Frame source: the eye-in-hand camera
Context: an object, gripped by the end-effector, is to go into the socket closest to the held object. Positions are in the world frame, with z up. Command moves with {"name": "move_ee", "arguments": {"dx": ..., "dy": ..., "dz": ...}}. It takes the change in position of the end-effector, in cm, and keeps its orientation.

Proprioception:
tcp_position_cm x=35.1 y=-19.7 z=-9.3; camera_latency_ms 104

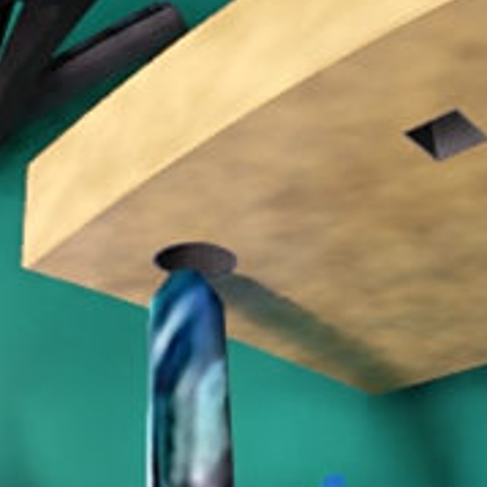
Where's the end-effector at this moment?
x=35.1 y=-19.7 z=-9.3

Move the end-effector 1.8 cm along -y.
{"name": "move_ee", "arguments": {"dx": 0.0, "dy": -1.8, "dz": 0.0}}
